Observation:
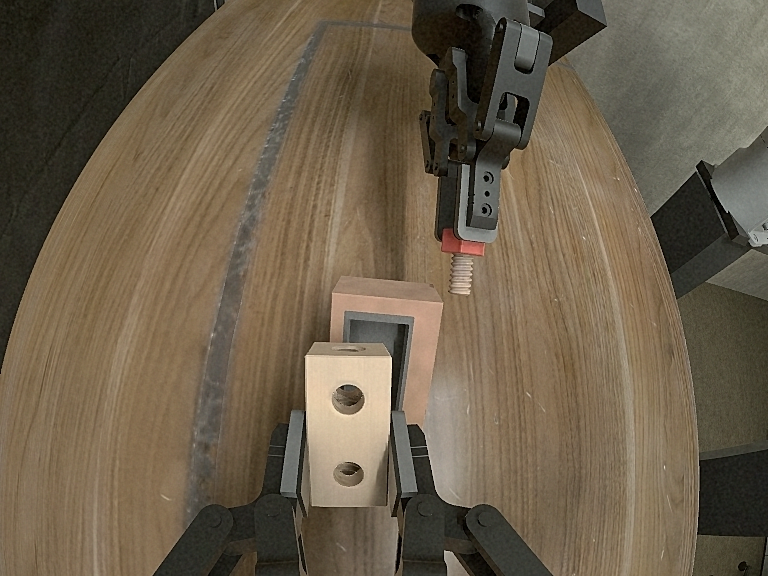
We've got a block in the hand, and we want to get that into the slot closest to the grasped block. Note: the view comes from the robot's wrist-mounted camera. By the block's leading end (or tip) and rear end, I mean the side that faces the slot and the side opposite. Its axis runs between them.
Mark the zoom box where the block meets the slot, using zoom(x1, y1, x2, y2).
zoom(200, 180, 480, 460)
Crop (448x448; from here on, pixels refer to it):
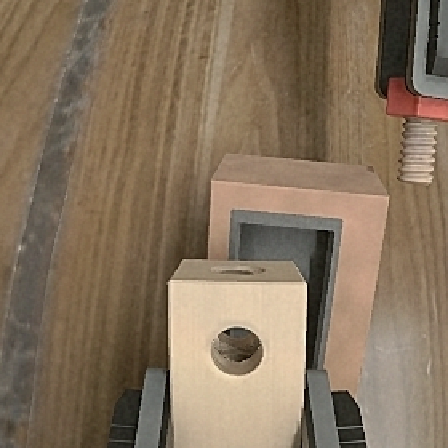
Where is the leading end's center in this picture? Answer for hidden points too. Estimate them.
(237, 370)
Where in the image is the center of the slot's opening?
(277, 315)
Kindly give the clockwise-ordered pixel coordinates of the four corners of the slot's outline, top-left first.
(237, 222), (335, 231), (313, 394), (227, 386)
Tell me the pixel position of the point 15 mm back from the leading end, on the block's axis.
(237, 390)
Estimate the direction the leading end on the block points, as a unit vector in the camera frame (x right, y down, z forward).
[-0.10, 0.00, 1.00]
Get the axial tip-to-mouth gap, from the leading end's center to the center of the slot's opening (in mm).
36.5
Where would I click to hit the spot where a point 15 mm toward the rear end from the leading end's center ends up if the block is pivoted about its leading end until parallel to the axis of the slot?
(231, 402)
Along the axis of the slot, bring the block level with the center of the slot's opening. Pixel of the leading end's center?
(247, 309)
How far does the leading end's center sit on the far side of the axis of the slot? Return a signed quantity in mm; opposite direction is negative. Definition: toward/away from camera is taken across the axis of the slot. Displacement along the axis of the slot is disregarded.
-0.8
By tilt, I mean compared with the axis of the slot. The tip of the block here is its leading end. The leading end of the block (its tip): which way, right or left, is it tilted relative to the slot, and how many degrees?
Left, 4°
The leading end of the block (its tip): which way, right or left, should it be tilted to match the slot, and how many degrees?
Right, 4°
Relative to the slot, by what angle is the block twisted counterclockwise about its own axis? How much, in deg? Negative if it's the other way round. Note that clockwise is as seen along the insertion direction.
+3
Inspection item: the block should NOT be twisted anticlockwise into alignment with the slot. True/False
True
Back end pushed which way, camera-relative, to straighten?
Away from the camera.
